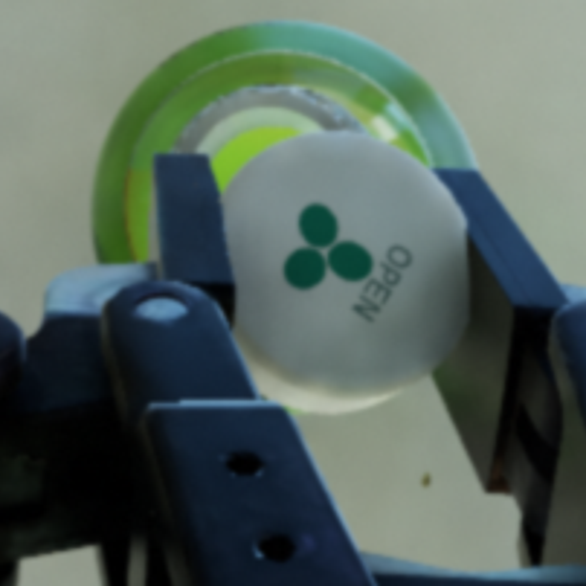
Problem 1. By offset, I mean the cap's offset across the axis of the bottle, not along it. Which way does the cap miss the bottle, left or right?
right
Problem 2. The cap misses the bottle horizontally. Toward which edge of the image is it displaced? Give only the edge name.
right
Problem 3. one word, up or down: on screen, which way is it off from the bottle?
down
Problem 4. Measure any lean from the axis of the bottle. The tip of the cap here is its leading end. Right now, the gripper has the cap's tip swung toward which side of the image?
Left
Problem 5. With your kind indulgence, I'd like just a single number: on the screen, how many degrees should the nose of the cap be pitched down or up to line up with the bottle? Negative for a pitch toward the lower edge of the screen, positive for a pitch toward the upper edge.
+10°
